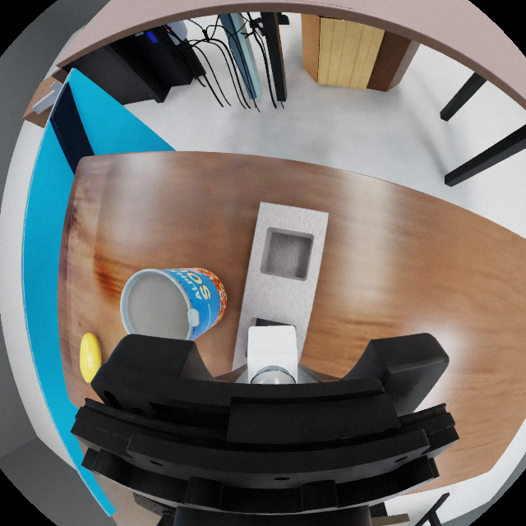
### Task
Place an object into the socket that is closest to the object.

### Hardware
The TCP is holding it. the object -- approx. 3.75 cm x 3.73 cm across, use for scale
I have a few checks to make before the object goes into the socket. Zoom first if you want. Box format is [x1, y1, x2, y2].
[220, 300, 340, 420]
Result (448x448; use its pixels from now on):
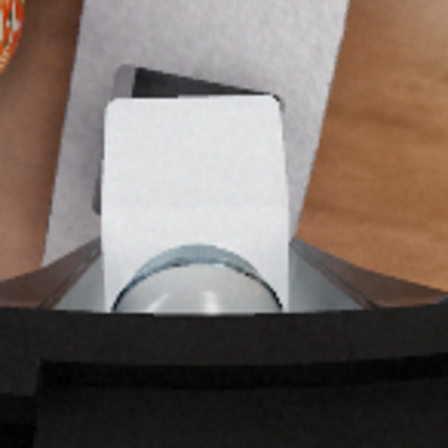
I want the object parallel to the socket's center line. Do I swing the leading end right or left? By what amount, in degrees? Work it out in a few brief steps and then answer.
Leading end at x=194, y=173
50 mm back along its center line: x=196, y=283
If it were straight, that would be at x=160, y=275
The difference has a component of 36.6 px right
At about 5.89 px/mm, that's 36.6 / 5.89 = 6.2 mm
Its rear end leans asin(6.2 / 50) = 7° that way, so its leading end points left
=> 7° right
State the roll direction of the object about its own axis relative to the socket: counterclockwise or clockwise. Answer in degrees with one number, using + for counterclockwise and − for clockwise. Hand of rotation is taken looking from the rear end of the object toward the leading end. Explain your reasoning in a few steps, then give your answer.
Across its leading end, its midline runs from x=110, y=174 to x=277, y=170
Matched to the socket, that would run from x=111, y=159 to x=275, y=185
So it's rolled about 12° counterclockwise
=> 12
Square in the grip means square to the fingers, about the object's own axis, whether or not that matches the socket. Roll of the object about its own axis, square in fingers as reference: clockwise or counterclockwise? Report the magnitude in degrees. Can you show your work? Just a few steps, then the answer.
Across its leading end, its midline runs from x=110, y=174 to x=277, y=170
Square in the fingers, that would run from x=110, y=172 to x=277, y=173
So it's rolled about 2° counterclockwise
=> 2° counterclockwise
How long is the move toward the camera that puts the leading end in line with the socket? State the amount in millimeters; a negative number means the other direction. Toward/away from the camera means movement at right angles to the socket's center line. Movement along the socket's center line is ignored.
1.3
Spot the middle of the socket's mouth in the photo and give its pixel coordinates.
x=185, y=159
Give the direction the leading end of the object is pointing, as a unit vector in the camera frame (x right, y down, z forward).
[0.03, -0.03, 1.00]
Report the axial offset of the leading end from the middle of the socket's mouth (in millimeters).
3.5
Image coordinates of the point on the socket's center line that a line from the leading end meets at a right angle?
x=183, y=164
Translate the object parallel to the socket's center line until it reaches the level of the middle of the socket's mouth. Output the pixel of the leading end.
x=195, y=168
